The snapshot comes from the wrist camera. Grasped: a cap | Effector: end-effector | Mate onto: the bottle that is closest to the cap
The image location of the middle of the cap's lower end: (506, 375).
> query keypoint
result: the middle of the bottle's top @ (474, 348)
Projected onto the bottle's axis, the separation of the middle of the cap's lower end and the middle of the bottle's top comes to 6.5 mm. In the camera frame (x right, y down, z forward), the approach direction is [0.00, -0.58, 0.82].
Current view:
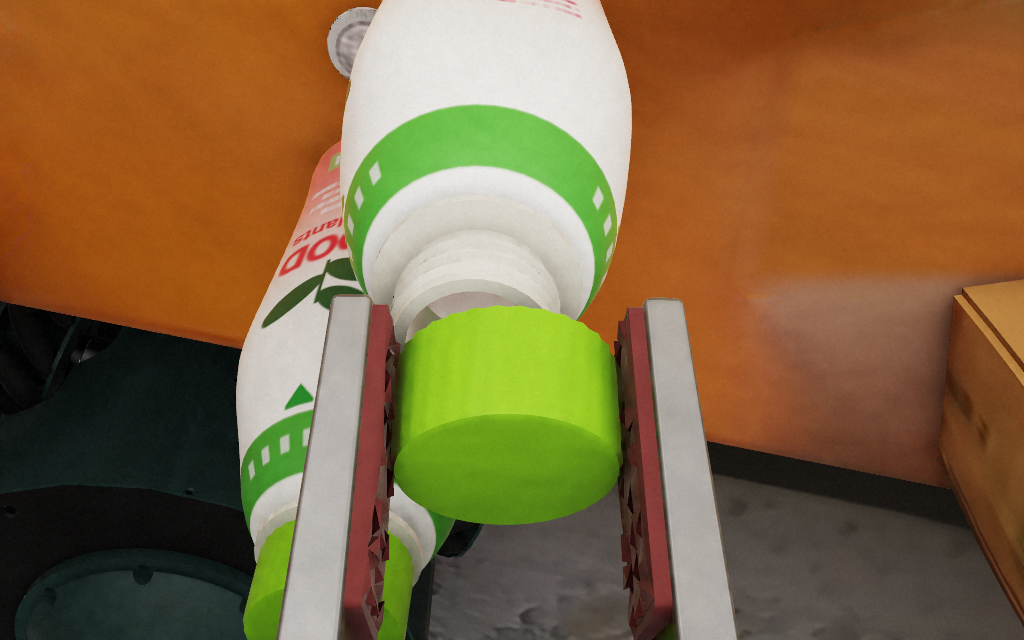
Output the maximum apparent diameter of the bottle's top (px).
166 px
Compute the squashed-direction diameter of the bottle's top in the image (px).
131 px
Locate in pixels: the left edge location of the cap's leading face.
(395, 373)
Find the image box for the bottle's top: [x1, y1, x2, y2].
[391, 279, 556, 411]
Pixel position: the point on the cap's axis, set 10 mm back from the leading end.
(506, 435)
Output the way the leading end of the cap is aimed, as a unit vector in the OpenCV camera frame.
[-0.01, -0.78, 0.63]
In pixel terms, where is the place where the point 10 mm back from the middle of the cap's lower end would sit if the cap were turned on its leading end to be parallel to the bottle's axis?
(505, 422)
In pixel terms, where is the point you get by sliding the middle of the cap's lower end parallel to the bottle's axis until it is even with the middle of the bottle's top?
(506, 348)
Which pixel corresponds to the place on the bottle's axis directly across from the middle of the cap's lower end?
(472, 376)
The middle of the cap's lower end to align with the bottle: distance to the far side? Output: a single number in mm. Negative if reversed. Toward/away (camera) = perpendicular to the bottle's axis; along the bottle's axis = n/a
0
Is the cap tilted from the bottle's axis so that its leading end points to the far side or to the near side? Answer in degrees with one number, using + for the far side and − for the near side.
-16
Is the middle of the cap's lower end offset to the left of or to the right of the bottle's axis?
Right
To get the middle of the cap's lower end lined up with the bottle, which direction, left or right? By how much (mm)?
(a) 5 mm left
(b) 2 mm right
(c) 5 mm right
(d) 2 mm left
a
